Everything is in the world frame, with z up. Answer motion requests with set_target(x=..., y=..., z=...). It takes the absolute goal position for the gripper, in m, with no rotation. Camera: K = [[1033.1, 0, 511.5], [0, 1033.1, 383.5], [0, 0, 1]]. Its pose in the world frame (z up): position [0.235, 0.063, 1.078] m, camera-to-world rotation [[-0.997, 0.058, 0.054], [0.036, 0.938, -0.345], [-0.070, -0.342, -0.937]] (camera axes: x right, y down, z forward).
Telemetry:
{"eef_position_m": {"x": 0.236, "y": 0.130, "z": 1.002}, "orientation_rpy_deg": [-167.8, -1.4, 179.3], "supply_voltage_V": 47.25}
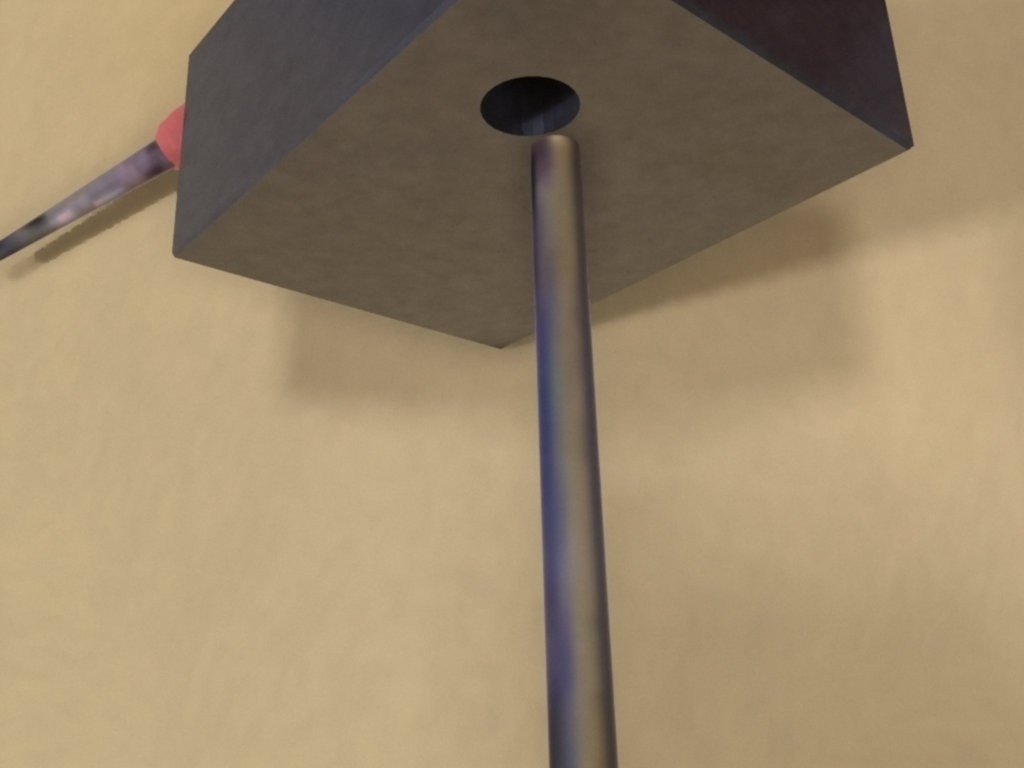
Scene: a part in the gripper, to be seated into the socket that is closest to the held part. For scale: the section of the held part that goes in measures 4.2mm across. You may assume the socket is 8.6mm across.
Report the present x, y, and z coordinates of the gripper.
{"x": 0.236, "y": 0.130, "z": 1.002}
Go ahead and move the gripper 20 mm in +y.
set_target(x=0.236, y=0.150, z=1.002)
